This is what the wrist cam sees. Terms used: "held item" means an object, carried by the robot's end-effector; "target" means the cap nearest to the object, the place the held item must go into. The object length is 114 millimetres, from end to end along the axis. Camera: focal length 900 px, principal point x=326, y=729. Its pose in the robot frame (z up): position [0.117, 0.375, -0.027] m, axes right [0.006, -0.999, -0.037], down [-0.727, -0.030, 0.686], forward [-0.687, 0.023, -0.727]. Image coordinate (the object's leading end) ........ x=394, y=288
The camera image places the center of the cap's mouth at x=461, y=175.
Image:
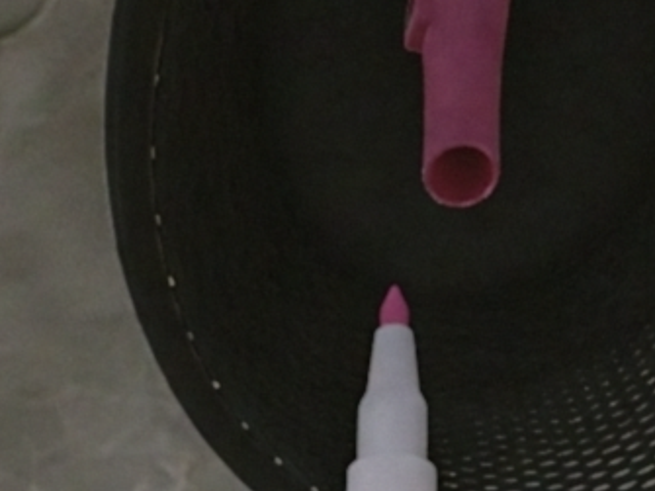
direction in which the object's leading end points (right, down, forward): [0.02, -0.99, 0.11]
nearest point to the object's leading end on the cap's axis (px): x=458, y=332
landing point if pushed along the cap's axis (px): x=401, y=125

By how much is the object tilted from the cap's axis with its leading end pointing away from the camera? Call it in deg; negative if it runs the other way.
-11

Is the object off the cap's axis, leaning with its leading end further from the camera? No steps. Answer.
no

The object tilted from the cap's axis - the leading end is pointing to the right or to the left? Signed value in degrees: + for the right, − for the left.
-1

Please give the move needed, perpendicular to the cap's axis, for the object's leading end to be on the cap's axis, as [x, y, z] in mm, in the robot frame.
[-6.5, -9.0, -3.4]

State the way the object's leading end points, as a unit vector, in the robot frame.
[0.65, 0.01, -0.76]

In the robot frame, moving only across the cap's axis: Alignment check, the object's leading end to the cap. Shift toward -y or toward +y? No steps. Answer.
-y

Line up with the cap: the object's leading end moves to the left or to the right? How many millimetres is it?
right, 8.5 mm

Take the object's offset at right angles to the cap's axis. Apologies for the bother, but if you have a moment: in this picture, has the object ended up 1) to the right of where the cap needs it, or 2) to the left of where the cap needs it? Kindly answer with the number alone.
2

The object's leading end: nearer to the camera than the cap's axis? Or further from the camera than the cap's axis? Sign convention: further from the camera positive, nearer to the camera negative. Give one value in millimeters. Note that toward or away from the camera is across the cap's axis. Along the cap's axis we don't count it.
-7.9

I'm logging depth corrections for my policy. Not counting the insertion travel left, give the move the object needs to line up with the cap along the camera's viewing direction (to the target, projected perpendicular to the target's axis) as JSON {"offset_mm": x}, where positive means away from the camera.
{"offset_mm": 7.9}

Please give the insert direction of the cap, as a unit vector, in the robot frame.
[0.49, -0.02, -0.87]
